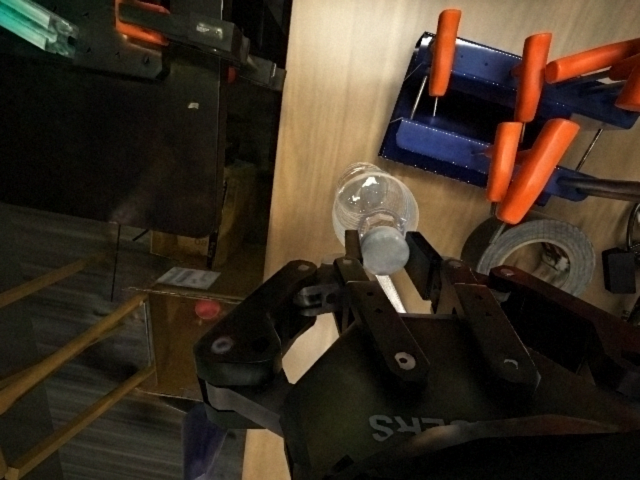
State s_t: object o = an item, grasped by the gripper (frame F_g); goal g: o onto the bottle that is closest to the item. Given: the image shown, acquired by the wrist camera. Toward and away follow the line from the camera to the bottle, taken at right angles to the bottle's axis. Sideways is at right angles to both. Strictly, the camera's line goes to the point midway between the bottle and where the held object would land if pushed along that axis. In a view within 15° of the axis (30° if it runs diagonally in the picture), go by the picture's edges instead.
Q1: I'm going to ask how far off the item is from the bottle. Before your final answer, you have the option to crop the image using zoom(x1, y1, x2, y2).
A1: zoom(330, 190, 430, 290)
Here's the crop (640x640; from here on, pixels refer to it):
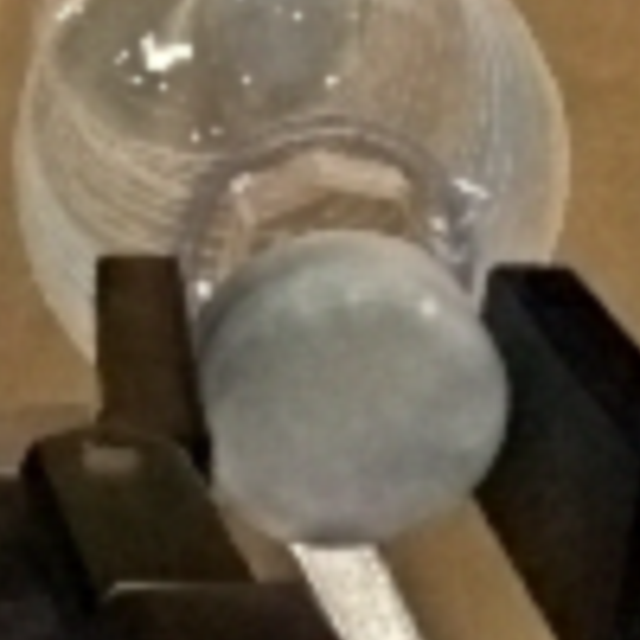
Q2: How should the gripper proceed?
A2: Tilt the item's back end 11° to the near side, pivoting on its leading end. Move the item 3 mm right and 3 mm to the near side. Then push it straight on.
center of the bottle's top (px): (336, 282)
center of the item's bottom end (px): (329, 364)
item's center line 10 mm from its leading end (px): (349, 425)
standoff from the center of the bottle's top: 12 mm
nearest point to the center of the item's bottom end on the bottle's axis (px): (353, 325)
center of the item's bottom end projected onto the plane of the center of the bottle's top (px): (314, 318)
